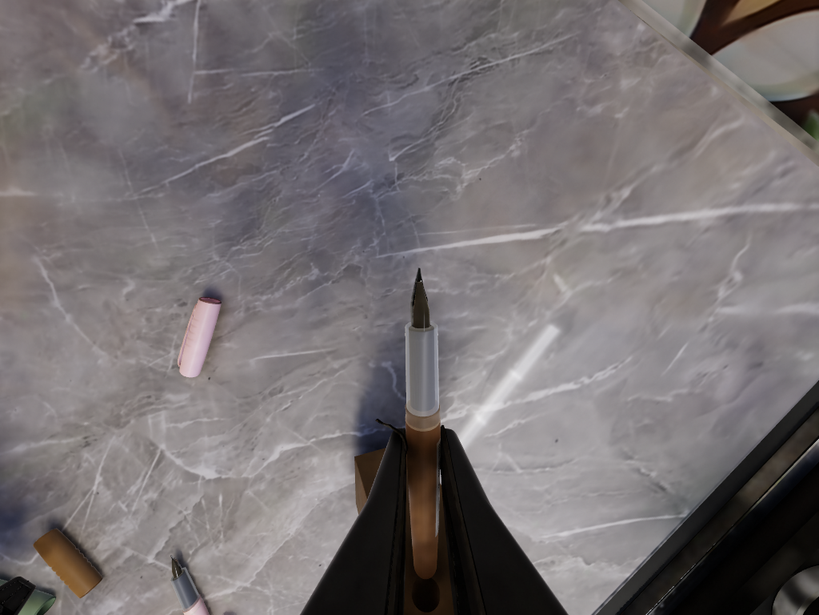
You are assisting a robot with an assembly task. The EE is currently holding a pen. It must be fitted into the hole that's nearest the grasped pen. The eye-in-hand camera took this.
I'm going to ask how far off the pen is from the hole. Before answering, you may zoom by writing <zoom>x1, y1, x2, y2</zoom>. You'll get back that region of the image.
<zoom>310, 410, 510, 610</zoom>
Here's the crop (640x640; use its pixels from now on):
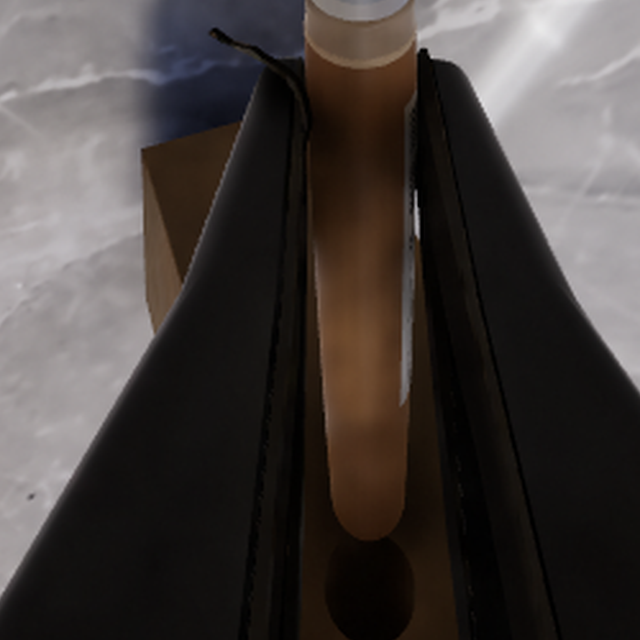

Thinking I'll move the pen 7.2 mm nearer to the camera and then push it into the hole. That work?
Not yet. Tilt the pen's back end 11 degrees further from the camera, pivoting on its leading end. Then make that move, and slide it straight in.

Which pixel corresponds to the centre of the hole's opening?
(369, 585)

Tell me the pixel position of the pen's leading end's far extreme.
(368, 457)

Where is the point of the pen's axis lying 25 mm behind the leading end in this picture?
(366, 367)

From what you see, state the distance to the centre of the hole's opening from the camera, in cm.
15.0 cm

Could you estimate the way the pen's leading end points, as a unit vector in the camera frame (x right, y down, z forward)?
[0.03, 0.96, 0.28]

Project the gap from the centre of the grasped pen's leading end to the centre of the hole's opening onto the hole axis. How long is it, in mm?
2.6 mm

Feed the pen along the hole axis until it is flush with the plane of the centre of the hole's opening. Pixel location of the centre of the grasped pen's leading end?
(367, 518)

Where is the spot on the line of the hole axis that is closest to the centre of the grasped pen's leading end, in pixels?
(369, 567)
